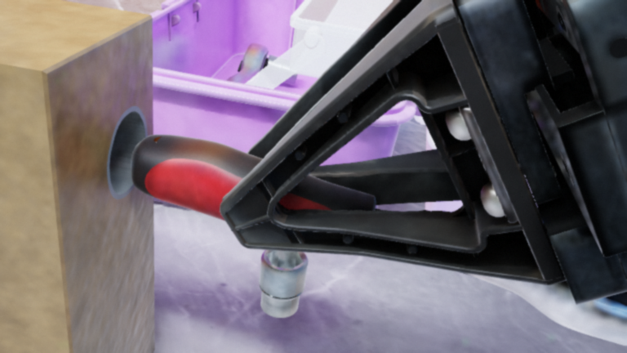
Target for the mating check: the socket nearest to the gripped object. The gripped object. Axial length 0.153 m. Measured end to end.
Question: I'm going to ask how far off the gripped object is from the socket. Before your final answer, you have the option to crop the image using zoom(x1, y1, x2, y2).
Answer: zoom(0, 0, 330, 330)
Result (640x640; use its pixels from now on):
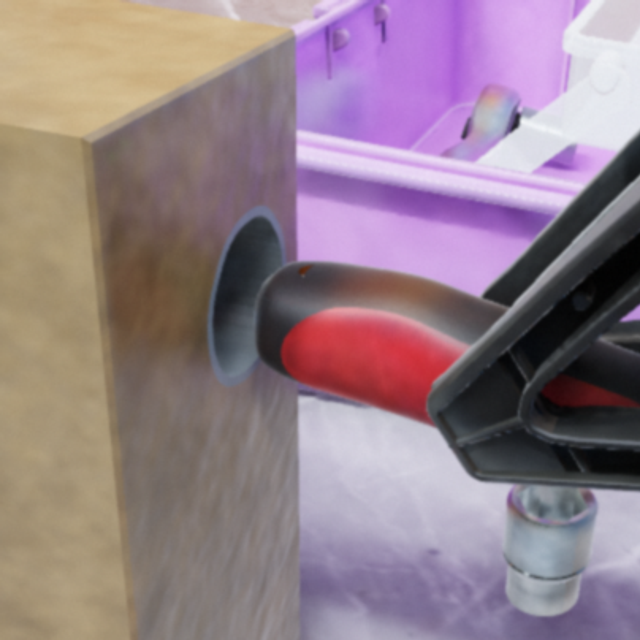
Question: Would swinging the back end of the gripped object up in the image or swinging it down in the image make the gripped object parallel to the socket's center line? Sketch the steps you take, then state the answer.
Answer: Leading end at (263, 305)
50 mm back along its center line: (593, 401)
If it were straight, that would be at (600, 367)
The difference has a component of 34.5 px down in the image
At about 7.02 px/mm, that's 34.5 / 7.02 = 4.9 mm
Its back end leans asin(4.9 / 50) = 6° that way, so its leading end points up in the image
Answer: Up
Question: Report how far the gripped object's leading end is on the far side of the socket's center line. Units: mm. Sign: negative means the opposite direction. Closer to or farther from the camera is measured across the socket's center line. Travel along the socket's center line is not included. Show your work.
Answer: Leading end at (263, 305), socket at (250, 297)
Gap along the axis ≈ 0.9 mm
Pushed straight in, it lands at (257, 304)
Its miss has a component of 8.7 px farther from the camera
Scale that way ≈ 2.75 px/mm
Offset = 8.7 / 2.75 = 3.2 mm
Answer: +3.2
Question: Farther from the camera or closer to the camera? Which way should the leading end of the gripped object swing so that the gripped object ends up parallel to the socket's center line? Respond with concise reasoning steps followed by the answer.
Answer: If it were straight, the gripped object would be seen about 68° from end-on
It's seen about 71° from end-on
Its back end leans 71 - 68 = 3° farther from the camera, so its leading end points closer to the camera
Answer: Farther
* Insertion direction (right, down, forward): [-0.98, -0.18, 0.09]
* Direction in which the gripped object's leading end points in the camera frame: [-0.96, -0.28, 0.04]
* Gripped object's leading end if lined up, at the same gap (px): (255, 298)
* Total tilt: 6 degrees
